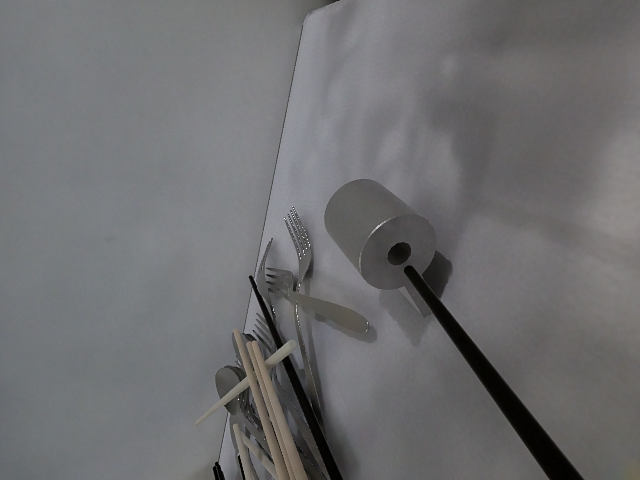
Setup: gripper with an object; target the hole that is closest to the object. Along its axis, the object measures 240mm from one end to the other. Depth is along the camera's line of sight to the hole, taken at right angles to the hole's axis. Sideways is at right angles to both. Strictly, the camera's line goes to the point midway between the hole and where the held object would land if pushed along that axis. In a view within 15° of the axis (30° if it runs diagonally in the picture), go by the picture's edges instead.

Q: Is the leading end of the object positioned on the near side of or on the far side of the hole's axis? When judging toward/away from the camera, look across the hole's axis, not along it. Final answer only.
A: Far side

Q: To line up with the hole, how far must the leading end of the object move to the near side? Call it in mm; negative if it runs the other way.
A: 6.9

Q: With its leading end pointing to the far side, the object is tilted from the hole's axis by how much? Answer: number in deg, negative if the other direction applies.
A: 7.4
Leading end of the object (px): (408, 269)
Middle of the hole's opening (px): (399, 253)
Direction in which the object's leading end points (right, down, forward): [-0.19, -0.43, 0.88]
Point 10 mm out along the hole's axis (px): (411, 266)
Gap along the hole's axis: 2.7 mm
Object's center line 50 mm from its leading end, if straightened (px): (487, 349)
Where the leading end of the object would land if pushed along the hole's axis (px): (404, 265)
